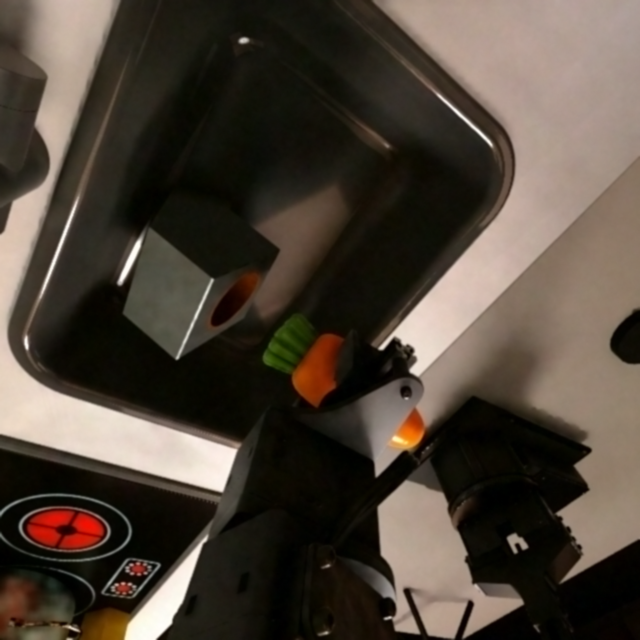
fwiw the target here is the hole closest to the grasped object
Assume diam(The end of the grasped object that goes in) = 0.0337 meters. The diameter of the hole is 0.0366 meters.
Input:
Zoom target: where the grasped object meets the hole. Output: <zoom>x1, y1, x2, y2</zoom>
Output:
<zoom>160, 190, 470, 500</zoom>
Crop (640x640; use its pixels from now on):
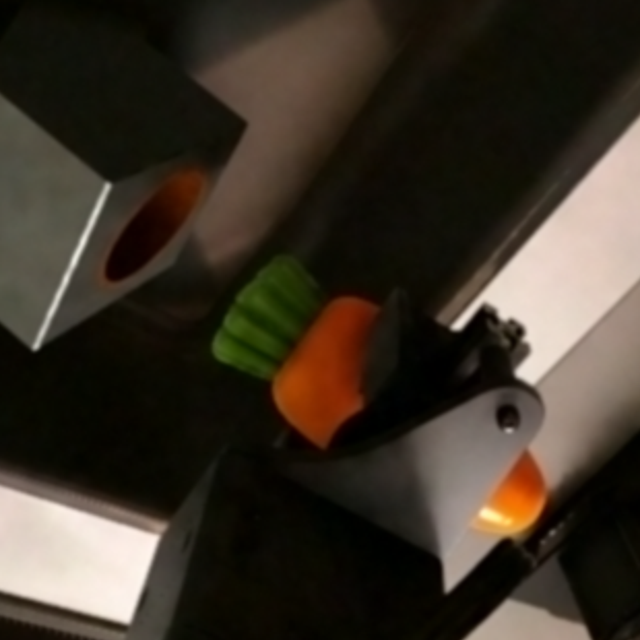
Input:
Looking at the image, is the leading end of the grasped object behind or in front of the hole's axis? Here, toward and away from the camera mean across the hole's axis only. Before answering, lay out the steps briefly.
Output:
Leading end at x=238, y=294, hole at x=155, y=227
Gap along the axis ≈ 29.2 mm
Pushed straight in, it lands at x=151, y=222
Its miss has a component of 5.7 px toward the viewer
Scale that way ≈ 1.2 px/mm
Offset = 5.7 / 1.2 = 4.8 mm
Answer: In front
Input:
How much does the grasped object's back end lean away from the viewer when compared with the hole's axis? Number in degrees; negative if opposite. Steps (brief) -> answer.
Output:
If it were straight, the grasped object would be seen about 80° from end-on
It's seen about 83° from end-on
Its back end leans 83 - 80 = 3° away from the viewer, so its leading end points toward the viewer
Answer: 3
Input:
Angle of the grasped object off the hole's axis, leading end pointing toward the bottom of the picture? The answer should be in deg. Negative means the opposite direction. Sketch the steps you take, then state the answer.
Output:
Leading end at x=238, y=294
50 mm back along its center line: x=399, y=412
If it were straight, that would be at x=393, y=421
The difference has a component of 11.1 px toward the top of the picture
At about 4.06 px/mm, that's 11.1 / 4.06 = 2.7 mm
Its back end leans asin(2.7 / 50) = 3° that way, so its leading end points toward the bottom of the picture
Answer: 3
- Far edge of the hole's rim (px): x=170, y=240
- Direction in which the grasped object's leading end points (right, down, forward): [-0.81, -0.59, 0.05]
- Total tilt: 5°
